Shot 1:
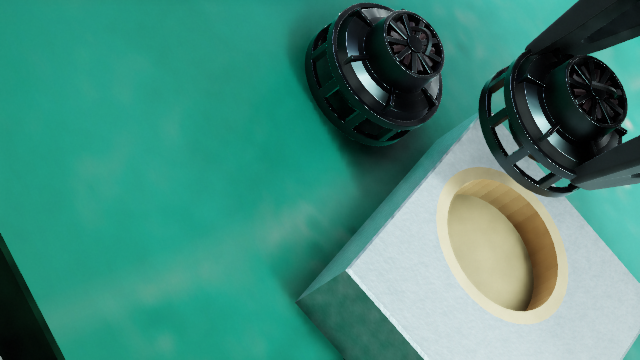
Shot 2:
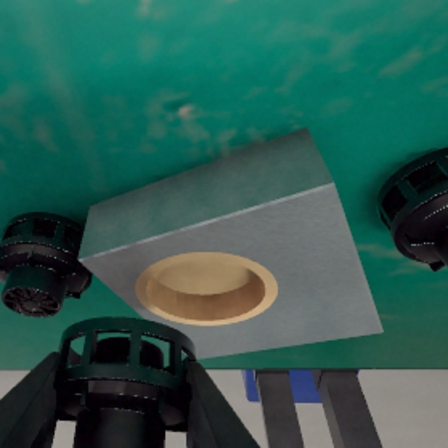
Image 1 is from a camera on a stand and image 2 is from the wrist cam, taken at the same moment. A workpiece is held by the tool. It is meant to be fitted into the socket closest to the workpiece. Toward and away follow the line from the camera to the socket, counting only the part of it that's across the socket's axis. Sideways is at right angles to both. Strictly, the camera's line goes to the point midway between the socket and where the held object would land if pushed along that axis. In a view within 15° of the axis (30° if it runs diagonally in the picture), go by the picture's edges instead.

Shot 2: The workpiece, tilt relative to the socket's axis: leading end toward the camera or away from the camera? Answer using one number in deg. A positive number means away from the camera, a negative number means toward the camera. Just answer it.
-1
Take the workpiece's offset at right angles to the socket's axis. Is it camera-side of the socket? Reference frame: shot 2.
Yes.
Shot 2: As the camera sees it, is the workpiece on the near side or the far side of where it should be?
the near side
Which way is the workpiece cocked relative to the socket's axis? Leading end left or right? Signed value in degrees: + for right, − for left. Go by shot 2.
0
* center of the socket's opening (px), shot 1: (503, 244)
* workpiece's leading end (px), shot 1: (533, 133)
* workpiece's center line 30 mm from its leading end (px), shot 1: (607, 84)
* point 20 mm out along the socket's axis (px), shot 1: (551, 215)
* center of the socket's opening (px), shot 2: (204, 293)
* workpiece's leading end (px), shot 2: (128, 347)
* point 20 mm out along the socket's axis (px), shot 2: (209, 357)
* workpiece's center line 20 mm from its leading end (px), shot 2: (120, 433)
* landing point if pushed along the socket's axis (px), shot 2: (134, 281)
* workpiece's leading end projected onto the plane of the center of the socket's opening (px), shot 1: (485, 164)
